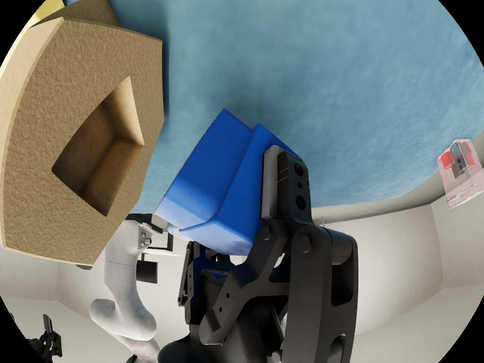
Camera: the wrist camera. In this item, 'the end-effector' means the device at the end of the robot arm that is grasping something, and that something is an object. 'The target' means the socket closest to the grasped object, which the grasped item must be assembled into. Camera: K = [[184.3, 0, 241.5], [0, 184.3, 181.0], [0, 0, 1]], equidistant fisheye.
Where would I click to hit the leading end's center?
(184,163)

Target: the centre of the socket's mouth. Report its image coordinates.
(110,152)

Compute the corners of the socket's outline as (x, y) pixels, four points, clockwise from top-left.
(129,74), (144,144), (106,217), (50,170)

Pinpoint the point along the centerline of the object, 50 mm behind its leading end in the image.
(251,206)

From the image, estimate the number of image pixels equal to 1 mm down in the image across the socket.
1.7

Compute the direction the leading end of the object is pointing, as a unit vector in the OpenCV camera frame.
[-0.78, -0.53, -0.32]

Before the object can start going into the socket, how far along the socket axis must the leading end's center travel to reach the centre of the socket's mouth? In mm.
45.5 mm

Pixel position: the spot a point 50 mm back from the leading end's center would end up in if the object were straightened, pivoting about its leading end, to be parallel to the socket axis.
(266,190)

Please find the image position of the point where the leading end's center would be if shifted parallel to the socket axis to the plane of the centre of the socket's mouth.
(120,141)

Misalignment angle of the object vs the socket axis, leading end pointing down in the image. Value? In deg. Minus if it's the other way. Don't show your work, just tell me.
-14

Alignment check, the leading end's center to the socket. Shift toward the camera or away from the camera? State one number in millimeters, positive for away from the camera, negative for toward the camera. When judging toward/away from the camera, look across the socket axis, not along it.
-7.0

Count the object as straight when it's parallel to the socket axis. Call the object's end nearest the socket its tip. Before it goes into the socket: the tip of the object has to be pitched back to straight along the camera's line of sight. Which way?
Away from the lens

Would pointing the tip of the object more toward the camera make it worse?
Yes

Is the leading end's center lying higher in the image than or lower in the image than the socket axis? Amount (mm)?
higher, 8.1 mm
